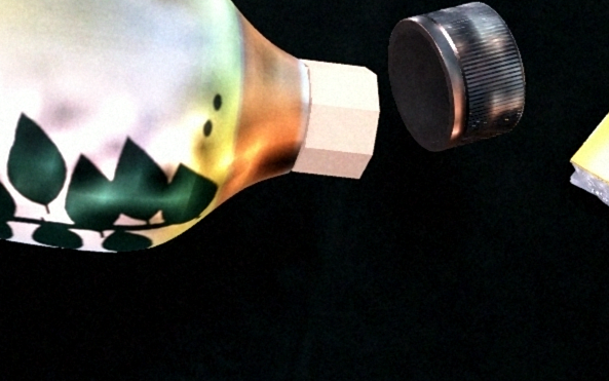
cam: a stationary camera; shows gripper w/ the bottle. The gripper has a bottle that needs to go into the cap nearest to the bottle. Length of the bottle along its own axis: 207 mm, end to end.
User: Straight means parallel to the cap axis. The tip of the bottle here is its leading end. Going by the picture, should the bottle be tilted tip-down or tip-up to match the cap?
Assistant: tip-up
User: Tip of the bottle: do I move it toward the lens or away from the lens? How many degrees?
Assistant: Away from the lens, 7°
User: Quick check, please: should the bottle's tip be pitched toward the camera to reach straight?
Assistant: No
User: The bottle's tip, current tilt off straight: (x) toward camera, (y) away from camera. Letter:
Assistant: x
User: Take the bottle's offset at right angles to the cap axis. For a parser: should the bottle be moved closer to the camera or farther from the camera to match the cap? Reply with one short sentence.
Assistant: It should be moved farther from the camera.
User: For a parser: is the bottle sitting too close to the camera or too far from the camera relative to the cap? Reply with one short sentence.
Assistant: It is too close to the camera.
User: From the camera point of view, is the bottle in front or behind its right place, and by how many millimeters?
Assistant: In front, 6.3 mm
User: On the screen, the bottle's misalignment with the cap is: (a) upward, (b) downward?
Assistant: (b) downward
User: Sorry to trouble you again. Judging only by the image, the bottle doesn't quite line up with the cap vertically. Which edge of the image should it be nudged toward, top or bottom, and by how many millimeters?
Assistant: Top, 4.6 mm
